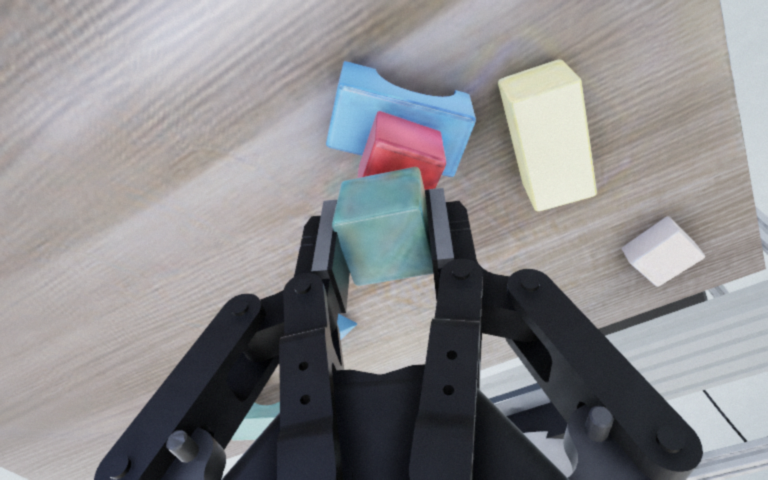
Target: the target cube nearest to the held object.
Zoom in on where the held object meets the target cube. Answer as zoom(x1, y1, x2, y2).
zoom(290, 120, 480, 310)
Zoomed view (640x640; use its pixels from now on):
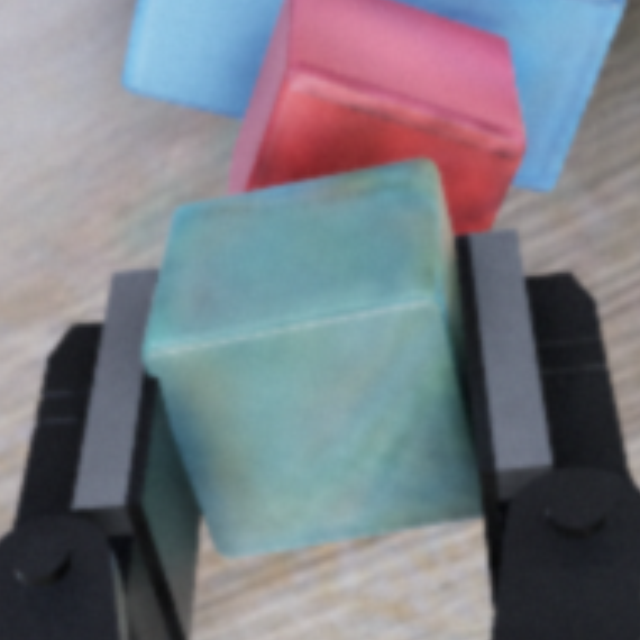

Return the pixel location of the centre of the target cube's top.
(368, 213)

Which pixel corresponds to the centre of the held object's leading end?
(330, 286)

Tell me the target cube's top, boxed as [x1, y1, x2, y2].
[212, 69, 533, 341]

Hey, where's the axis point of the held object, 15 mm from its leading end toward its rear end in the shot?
(328, 361)

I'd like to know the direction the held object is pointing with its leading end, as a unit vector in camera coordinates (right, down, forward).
[0.03, -0.60, 0.80]

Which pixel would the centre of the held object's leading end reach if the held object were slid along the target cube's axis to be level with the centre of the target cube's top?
(331, 256)

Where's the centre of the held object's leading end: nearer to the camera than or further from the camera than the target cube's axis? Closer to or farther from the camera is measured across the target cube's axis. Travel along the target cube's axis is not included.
further

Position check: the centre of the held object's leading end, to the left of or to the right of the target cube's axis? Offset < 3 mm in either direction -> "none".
left

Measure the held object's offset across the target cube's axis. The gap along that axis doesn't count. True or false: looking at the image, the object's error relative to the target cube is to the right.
False

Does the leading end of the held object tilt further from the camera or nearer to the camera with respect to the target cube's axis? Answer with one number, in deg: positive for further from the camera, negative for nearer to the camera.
0

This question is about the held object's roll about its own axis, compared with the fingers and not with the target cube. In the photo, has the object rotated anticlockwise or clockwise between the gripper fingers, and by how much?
It has rotated 6° anticlockwise between the fingers.

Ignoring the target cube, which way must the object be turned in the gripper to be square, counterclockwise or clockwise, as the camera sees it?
It must be turned clockwise in the gripper.

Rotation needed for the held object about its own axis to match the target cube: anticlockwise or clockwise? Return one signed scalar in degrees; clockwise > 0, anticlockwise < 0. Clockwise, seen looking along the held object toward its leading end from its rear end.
33

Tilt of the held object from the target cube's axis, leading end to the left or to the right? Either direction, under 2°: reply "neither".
neither

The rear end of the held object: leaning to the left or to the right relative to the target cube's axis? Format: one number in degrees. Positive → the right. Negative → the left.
-1

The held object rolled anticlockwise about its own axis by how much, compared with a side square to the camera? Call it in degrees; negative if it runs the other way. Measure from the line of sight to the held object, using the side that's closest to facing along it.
15

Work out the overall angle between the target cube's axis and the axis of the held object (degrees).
1
